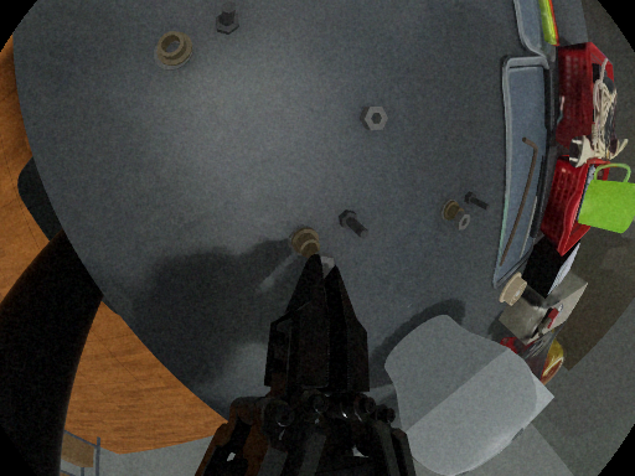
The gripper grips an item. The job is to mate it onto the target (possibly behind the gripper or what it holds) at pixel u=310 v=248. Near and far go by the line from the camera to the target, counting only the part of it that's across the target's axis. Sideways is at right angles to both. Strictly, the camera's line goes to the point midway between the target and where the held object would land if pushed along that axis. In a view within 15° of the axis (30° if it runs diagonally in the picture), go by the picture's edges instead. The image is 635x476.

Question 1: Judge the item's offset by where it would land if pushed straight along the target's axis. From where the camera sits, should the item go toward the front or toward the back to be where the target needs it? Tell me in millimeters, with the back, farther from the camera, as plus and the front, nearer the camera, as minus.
-7.7 mm

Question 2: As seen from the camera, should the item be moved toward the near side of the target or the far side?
near

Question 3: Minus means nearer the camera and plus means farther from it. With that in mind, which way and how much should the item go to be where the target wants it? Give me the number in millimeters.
-7.7 mm
